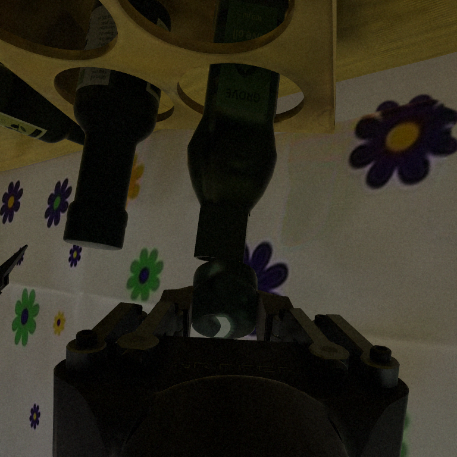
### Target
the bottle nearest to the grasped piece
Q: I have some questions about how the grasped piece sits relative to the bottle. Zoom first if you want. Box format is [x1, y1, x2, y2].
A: [170, 210, 300, 340]
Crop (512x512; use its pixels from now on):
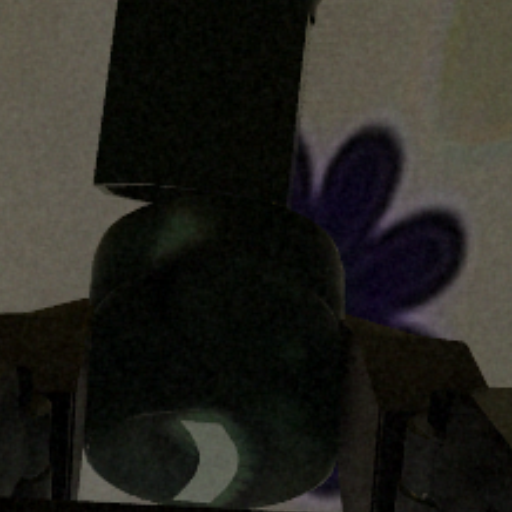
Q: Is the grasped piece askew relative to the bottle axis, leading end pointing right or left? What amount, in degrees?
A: left, 4°
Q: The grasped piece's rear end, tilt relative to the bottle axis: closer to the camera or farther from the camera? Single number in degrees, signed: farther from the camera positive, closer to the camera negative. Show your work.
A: If it were straight, the grasped piece would be seen about 85° from end-on
It's seen about 59° from end-on
Its rear end leans 85 - 59 = 26° closer to the camera, so its leading end points farther from the camera
=> -26
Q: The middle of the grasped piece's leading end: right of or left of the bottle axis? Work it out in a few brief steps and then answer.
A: Leading end at [218, 254], bottle at [193, 200]
Gap along the axis ≈ 6.6 mm
Pushed straight on, it lands at [224, 203]
Its miss has a component of 31.2 px right
Scale that way ≈ 7.8 px/mm
Offset = 31.2 / 7.8 = 4.0 mm
=> right
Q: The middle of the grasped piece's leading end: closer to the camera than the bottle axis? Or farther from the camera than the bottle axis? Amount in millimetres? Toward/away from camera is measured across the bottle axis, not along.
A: Hard to tell from this view: probably between 9.0 mm closer and 3.0 mm farther. I'd look again from closer, or from another side.
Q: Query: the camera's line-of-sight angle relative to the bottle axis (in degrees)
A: 84°
